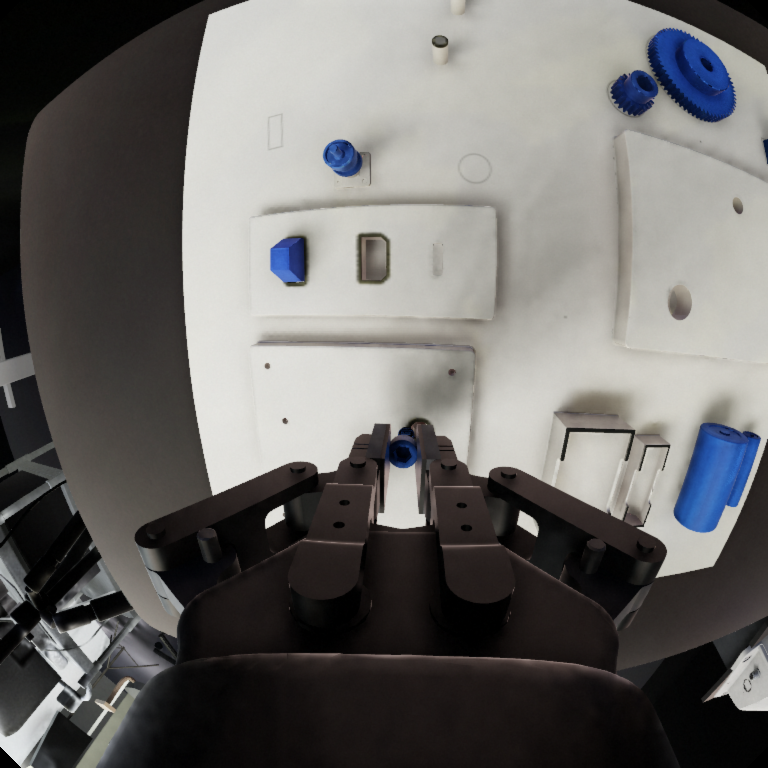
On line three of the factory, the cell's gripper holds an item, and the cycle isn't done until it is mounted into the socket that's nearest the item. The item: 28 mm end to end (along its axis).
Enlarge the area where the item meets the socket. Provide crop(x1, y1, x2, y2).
crop(360, 400, 460, 500)
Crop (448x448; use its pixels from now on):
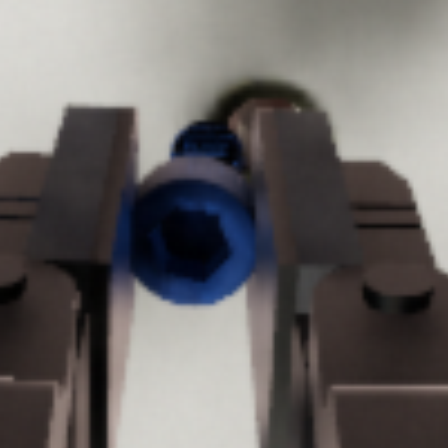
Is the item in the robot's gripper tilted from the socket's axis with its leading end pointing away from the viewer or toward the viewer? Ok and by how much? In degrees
away, 7°
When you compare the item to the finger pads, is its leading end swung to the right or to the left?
right
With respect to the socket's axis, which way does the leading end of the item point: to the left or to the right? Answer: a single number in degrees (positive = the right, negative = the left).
-1
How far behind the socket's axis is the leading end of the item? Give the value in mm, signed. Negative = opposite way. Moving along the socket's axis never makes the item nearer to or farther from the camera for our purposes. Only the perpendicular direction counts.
2.9
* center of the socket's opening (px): (268, 137)
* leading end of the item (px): (208, 154)
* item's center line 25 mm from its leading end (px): (193, 232)
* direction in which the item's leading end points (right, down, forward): [0.11, -0.16, 0.98]
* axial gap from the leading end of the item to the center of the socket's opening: 0.7 mm
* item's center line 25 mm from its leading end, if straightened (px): (183, 260)
